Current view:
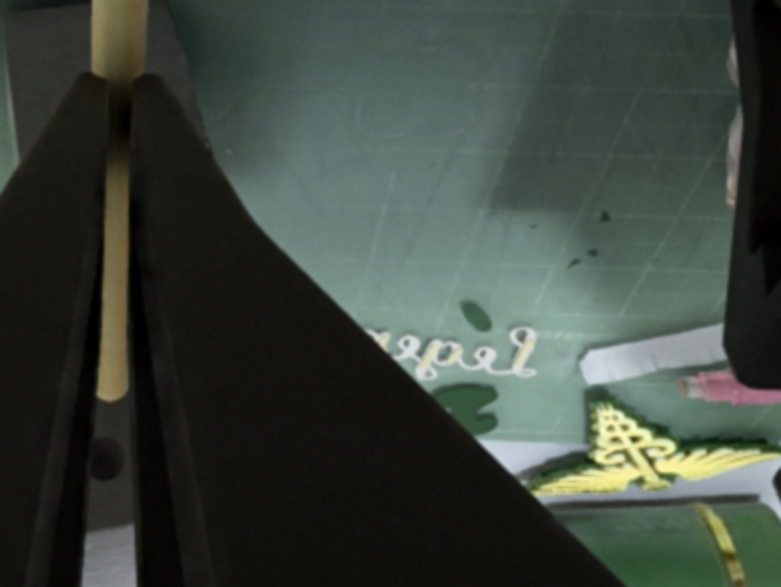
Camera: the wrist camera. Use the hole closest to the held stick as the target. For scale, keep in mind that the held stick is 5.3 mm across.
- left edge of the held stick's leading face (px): (90,382)
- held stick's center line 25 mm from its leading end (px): (112,286)
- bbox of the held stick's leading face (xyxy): [90, 363, 129, 402]

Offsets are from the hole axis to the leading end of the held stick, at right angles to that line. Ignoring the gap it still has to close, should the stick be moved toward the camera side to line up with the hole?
Yes

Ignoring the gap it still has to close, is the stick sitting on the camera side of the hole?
No

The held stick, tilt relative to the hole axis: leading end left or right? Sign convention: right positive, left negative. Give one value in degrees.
0

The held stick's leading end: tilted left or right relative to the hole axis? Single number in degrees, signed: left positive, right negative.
0
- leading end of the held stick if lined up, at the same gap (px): (105,397)
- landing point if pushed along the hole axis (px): (108,445)
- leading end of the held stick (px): (109,383)
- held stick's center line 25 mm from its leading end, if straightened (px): (111,288)

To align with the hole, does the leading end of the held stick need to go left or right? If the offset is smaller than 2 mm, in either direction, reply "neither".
neither
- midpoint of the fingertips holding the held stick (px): (118,119)
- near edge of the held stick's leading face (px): (109,402)
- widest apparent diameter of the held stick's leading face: 39 px
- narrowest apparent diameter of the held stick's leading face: 38 px
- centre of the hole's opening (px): (104,458)
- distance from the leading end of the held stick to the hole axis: 2.0 mm
